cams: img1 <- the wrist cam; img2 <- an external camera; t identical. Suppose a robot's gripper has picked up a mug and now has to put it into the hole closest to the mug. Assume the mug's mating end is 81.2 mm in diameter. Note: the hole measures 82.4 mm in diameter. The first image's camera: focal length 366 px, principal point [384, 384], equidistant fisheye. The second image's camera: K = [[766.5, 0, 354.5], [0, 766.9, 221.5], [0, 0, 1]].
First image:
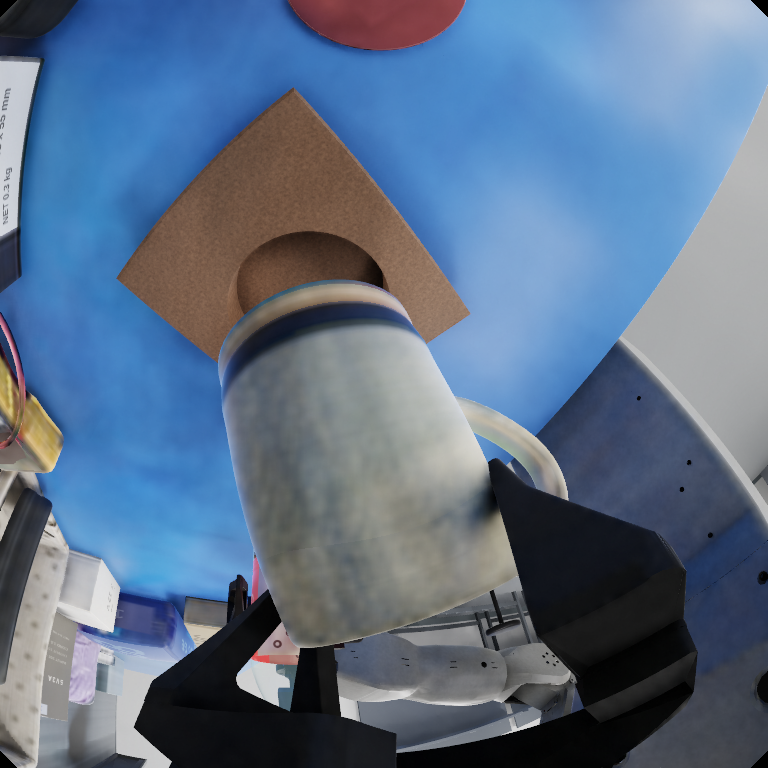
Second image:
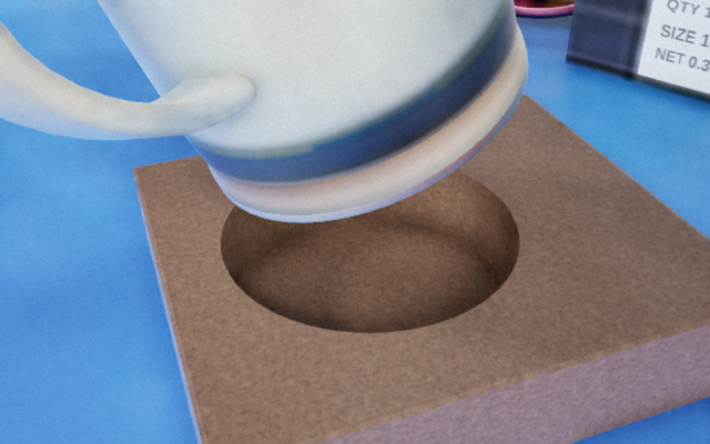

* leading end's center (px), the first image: [317, 357]
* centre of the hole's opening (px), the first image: [308, 311]
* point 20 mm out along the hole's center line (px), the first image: [307, 331]
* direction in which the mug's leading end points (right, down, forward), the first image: [-0.35, -0.80, 0.49]
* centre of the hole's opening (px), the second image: [369, 229]
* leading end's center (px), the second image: [363, 103]
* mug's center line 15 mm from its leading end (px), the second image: [340, 52]
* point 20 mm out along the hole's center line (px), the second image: [369, 168]
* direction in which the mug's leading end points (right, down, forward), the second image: [0.36, 0.69, 0.63]
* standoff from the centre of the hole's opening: 41 mm
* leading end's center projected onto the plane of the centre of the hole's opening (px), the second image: [364, 238]
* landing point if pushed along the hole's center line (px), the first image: [316, 310]
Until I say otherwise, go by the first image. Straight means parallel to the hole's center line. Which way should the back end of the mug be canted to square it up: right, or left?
It should be canted left.
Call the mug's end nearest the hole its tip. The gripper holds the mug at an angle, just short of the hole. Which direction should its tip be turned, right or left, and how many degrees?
Right, 14.1 degrees
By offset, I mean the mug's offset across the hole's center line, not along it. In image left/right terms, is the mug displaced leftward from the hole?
No
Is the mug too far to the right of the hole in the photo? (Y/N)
Y
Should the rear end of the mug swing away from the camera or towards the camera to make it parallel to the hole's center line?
towards
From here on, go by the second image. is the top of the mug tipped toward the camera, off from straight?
yes
